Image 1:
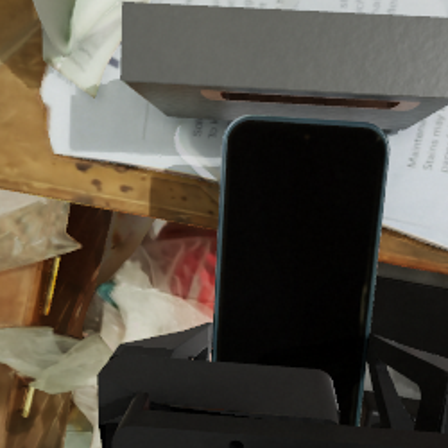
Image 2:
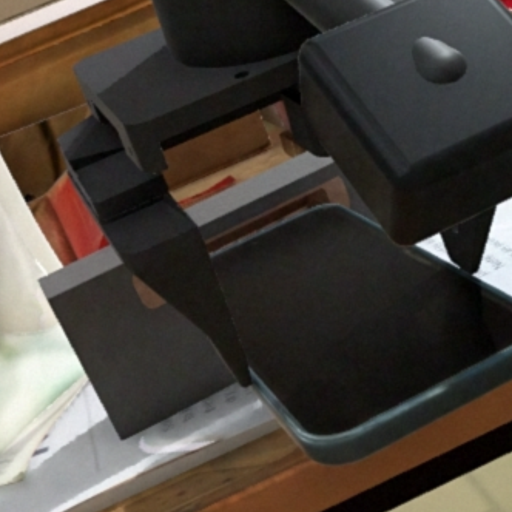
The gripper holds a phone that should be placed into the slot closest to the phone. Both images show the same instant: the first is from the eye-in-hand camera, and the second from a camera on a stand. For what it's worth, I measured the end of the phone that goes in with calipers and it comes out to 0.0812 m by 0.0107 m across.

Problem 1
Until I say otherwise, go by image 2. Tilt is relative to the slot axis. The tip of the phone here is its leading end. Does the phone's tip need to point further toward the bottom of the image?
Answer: Yes
